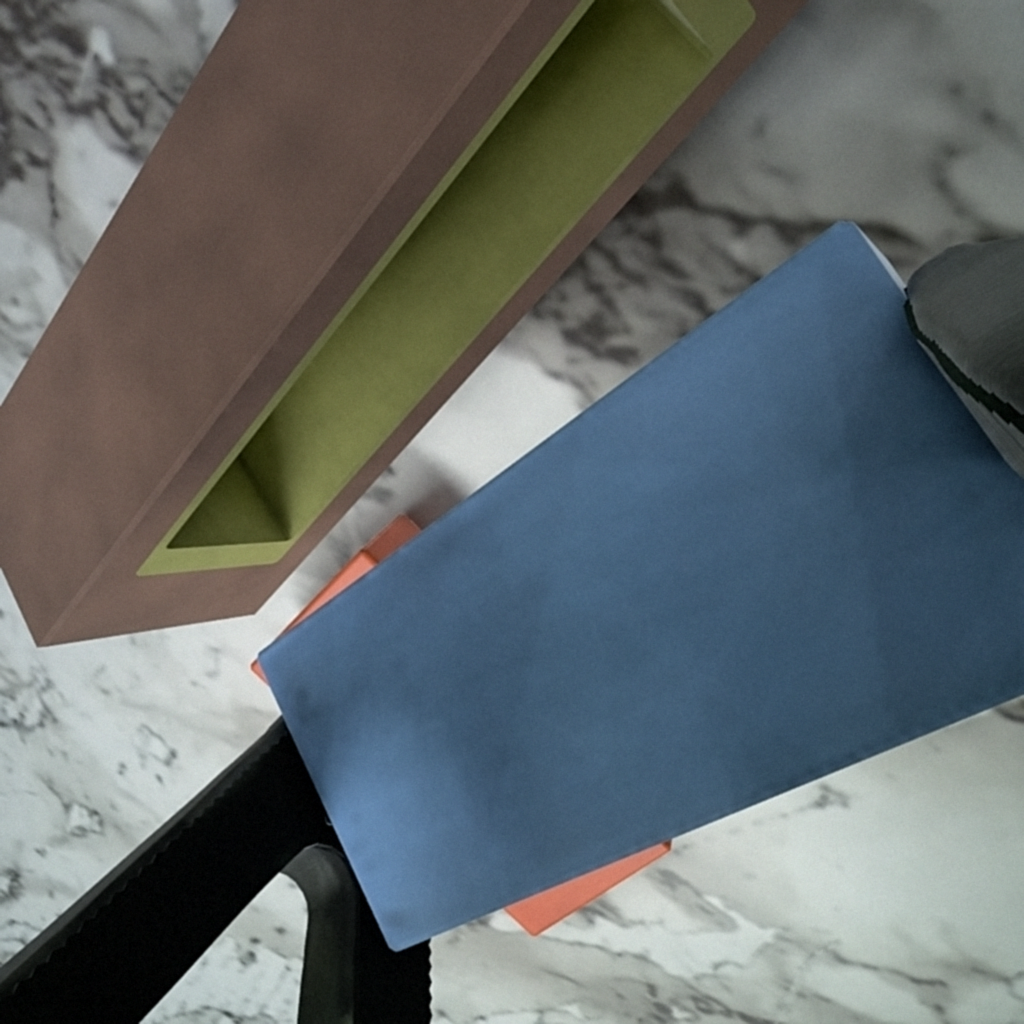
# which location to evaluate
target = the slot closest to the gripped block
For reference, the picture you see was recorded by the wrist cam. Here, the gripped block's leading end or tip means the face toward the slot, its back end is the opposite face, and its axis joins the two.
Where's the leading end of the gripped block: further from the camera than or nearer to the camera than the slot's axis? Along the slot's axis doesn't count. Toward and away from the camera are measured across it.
further

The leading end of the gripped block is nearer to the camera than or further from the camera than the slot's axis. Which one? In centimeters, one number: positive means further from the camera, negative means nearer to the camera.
0.2

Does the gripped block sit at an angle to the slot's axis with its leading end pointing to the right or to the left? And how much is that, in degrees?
right, 7 degrees

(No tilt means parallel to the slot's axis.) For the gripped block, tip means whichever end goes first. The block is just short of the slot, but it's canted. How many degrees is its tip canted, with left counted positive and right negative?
-7°

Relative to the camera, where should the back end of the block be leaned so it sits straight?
Toward the camera

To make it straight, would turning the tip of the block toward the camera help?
No

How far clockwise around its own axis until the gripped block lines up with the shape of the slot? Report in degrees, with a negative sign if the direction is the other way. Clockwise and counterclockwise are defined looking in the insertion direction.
1

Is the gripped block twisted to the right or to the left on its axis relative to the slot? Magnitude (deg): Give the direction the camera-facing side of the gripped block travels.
left, 1 degree

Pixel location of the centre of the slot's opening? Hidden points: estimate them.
[416, 323]

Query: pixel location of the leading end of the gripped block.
[531, 478]

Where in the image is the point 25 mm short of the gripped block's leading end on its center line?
[688, 759]

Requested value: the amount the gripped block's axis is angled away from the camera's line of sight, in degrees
77 degrees

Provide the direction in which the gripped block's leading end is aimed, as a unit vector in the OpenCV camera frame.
[-0.47, -0.86, 0.20]

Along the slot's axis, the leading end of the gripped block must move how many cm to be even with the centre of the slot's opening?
1.7 cm

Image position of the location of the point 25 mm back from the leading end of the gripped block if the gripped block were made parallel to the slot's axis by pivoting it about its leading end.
[723, 740]

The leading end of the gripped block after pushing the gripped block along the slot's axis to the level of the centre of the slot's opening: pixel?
[425, 332]
